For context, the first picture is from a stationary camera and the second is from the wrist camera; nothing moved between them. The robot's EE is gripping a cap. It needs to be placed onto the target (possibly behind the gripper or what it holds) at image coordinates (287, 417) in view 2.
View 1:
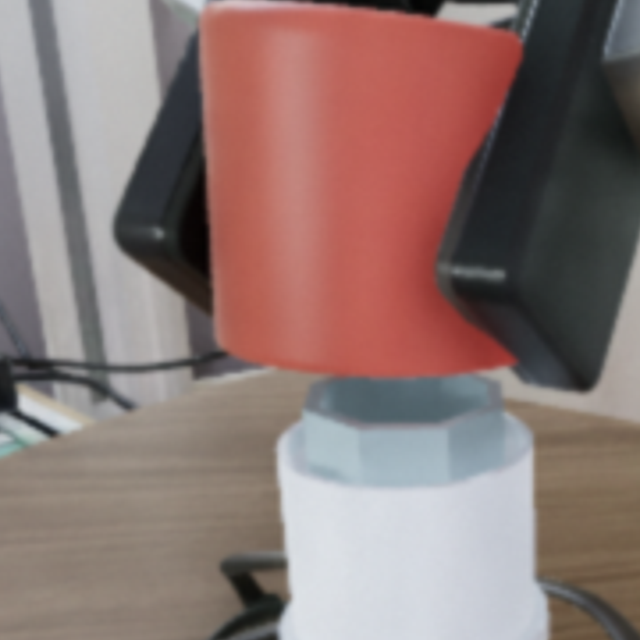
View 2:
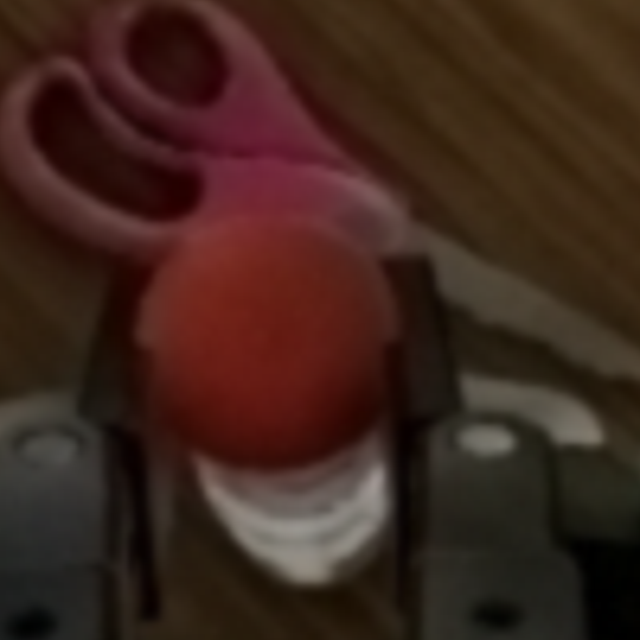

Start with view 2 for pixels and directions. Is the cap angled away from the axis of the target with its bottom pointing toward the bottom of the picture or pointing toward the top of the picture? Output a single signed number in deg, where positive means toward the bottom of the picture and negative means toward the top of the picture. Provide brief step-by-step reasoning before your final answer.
Bottom at [276, 368]
20 mm back along its center line: [270, 347]
If it were straight, that would be at [266, 327]
The difference has a component of 19.2 px toward the bottom of the picture
At about 9.55 px/mm, that's 19.2 / 9.55 = 2.0 mm
Its top leans asin(2.0 / 20) = 6° that way, so its bottom points toward the top of the picture
Answer: -6
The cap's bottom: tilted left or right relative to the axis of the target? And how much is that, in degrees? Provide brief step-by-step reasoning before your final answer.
Bottom at [276, 368]
20 mm back along its center line: [270, 347]
If it were straight, that would be at [266, 327]
The difference has a component of 4.2 px right
At about 9.94 px/mm, that's 4.2 / 9.94 = 0.4 mm
Its top leans asin(0.4 / 20) = 1° that way, so its bottom points left
Answer: left, 1°
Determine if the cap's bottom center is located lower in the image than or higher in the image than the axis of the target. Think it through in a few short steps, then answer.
Bottom at [276, 368], target at [287, 417]
Gap along the axis ≈ 6.5 mm
Pushed straight on, it lands at [279, 380]
Its miss has a component of 37.4 px toward the top of the picture
Scale that way ≈ 8.29 px/mm
Offset = 37.4 / 8.29 = 4.5 mm
Answer: higher
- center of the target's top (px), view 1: [406, 394]
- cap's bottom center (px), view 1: [383, 343]
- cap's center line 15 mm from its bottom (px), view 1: [380, 167]
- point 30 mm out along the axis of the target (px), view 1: [388, 57]
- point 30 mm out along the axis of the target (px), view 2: [274, 363]
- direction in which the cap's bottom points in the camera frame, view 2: [-0.03, 0.31, 0.95]
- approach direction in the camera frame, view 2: [-0.01, 0.40, 0.92]
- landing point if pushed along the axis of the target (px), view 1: [387, 411]
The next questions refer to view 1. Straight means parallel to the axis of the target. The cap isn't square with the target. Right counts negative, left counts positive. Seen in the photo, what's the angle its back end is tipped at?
-2°
